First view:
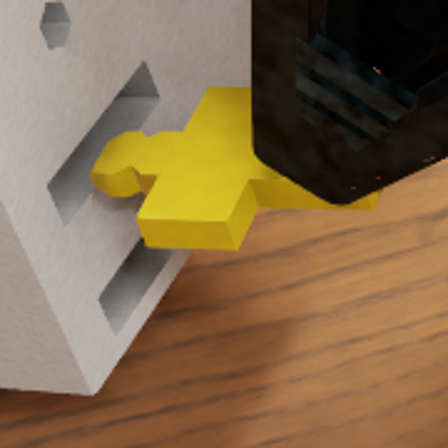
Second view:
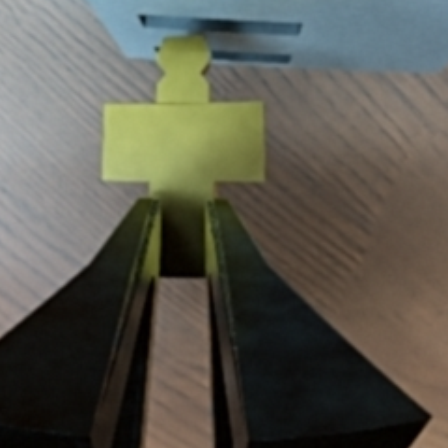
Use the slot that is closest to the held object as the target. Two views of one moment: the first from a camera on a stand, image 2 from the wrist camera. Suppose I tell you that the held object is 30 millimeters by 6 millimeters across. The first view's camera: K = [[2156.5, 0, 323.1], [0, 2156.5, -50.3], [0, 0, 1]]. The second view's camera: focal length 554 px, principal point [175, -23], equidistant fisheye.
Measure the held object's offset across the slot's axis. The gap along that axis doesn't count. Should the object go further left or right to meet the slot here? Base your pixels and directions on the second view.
right

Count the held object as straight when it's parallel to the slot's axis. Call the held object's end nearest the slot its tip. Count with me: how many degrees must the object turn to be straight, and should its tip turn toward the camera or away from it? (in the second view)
3.5 degrees, away from the camera.

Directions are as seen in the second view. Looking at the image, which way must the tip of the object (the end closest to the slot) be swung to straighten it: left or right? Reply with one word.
right

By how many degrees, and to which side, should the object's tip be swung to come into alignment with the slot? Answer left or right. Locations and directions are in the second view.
5.1 degrees, right

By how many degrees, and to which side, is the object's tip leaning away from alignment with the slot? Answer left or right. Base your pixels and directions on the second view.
5.1 degrees, left
